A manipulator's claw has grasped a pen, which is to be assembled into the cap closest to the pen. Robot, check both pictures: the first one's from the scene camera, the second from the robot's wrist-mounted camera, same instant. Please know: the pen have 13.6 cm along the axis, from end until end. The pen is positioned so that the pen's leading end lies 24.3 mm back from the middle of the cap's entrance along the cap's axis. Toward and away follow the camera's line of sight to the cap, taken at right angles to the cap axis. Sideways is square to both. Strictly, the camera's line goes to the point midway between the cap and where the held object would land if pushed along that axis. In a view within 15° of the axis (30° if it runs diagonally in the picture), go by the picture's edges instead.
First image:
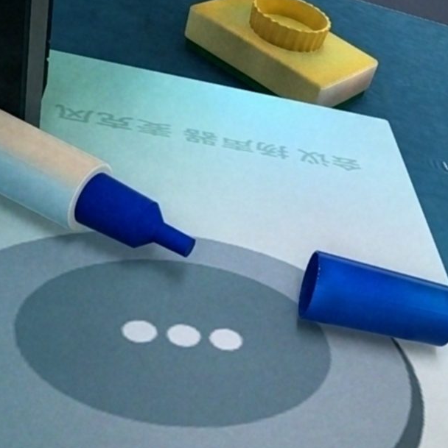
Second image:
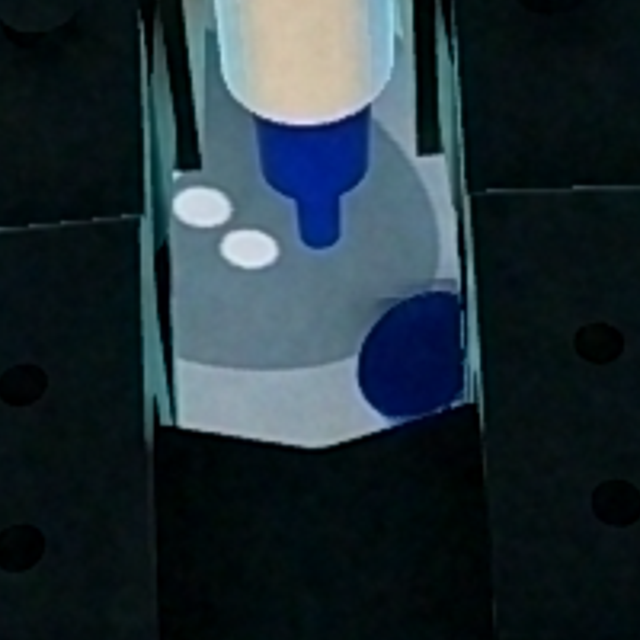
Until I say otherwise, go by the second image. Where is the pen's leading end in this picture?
(320, 231)

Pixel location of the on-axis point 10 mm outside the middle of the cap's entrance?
(380, 298)

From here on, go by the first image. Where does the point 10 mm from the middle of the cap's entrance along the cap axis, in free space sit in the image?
(259, 272)

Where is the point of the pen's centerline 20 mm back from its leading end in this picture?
(100, 202)

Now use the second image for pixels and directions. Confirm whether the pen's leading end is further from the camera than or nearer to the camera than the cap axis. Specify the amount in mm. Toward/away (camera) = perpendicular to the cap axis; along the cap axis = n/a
1.8 mm nearer

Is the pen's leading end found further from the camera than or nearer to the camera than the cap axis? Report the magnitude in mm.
1.8 mm nearer

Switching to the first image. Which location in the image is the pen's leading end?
(190, 248)

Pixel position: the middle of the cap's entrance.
(308, 284)

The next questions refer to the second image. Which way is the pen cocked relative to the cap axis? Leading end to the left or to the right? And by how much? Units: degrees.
20° left

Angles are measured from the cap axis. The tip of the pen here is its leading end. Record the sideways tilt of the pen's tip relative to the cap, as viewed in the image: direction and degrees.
Left, 20°

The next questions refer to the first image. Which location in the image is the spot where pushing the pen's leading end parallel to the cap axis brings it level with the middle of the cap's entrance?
(311, 277)

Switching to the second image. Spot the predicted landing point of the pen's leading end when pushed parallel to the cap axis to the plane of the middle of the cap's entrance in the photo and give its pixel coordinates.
(423, 371)

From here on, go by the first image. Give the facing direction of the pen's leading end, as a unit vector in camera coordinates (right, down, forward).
[0.89, 0.45, -0.11]

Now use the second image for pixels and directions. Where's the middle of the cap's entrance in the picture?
(421, 353)

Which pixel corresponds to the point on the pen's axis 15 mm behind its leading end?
(312, 119)

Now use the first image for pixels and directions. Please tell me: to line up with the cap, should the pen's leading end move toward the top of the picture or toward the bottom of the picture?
down

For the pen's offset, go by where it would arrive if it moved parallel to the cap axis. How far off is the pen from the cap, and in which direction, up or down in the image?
1.5 mm up
